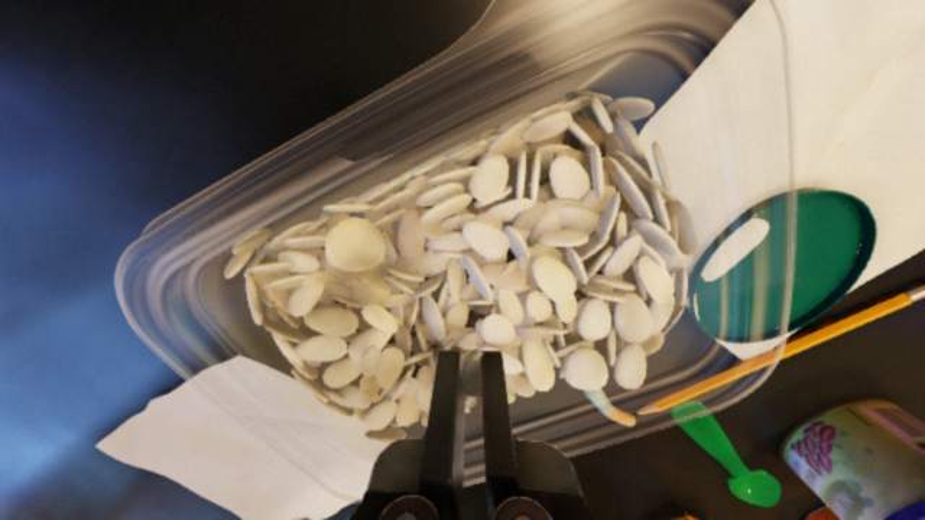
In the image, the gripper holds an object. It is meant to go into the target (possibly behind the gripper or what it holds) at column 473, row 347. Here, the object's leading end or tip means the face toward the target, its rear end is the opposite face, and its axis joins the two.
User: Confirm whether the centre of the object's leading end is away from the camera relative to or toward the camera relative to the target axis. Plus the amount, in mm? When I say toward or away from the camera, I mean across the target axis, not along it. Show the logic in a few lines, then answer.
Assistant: Leading end at (477, 372), target at (473, 347)
Gap along the axis ≈ 1.9 mm
Pushed straight in, it lands at (476, 368)
Its miss has a component of 21.2 px away from the camera
Scale that way ≈ 2.35 px/mm
Offset = 21.2 / 2.35 = 9.0 mm
Answer: Away, 9.0 mm
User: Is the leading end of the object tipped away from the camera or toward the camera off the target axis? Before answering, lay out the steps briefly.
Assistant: If it were straight, the object would be seen about 47° from end-on
It's seen about 52° from end-on
Its rear end leans 52 - 47 = 5° away from the camera, so its leading end points toward the camera
Answer: Toward
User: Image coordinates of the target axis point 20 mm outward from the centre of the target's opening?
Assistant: (478, 402)
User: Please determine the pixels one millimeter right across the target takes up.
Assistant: 3.2
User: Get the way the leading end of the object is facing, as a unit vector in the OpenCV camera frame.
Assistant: [-0.04, -0.51, 0.86]
